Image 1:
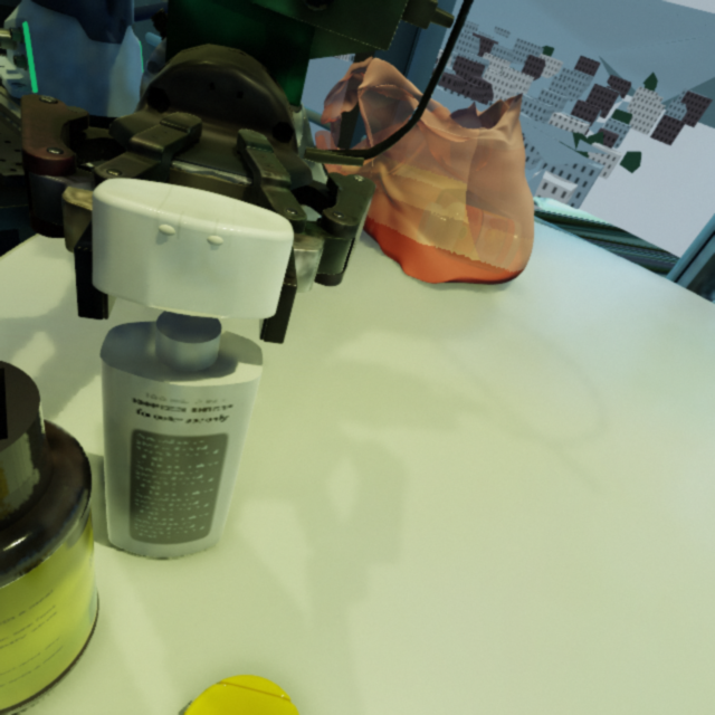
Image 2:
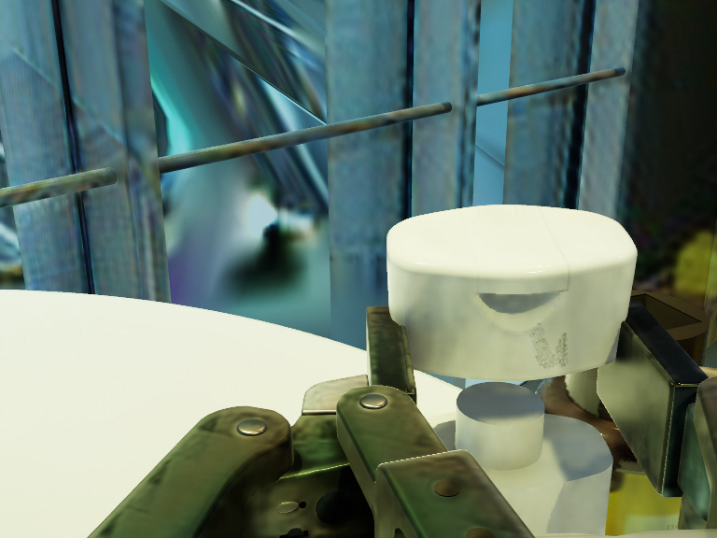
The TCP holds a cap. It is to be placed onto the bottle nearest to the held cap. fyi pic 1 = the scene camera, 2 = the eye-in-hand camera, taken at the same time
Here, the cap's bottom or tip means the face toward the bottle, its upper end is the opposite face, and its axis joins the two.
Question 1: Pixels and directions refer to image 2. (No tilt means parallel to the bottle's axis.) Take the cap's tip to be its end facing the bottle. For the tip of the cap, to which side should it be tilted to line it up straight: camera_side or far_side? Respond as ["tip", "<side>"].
["tip", "camera_side"]

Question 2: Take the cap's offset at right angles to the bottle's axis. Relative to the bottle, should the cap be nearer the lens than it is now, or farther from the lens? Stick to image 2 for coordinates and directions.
Nearer

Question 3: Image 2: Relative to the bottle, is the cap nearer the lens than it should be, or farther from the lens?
Farther
